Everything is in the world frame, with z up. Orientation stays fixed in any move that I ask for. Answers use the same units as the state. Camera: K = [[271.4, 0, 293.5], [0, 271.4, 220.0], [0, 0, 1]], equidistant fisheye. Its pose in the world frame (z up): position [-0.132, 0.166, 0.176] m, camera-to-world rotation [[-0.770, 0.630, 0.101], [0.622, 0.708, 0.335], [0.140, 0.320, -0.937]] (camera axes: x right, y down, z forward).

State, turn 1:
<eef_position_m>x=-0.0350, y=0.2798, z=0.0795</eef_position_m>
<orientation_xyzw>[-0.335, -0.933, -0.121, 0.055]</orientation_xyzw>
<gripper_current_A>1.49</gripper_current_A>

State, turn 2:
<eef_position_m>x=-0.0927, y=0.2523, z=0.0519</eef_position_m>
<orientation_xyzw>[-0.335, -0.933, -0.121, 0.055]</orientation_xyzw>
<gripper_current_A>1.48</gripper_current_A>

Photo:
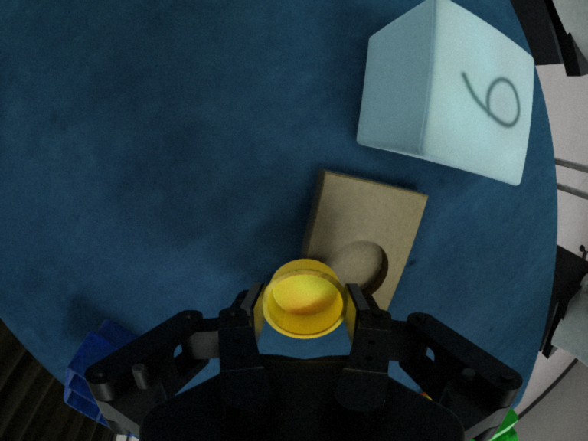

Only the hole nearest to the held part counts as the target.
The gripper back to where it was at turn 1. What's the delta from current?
x=0.0577, y=0.0275, z=0.0276

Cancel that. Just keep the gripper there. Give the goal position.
x=-0.0927, y=0.2523, z=0.0519

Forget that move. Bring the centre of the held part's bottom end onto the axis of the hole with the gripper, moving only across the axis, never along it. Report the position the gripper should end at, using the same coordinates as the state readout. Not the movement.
x=-0.1217, y=0.2725, z=0.0519
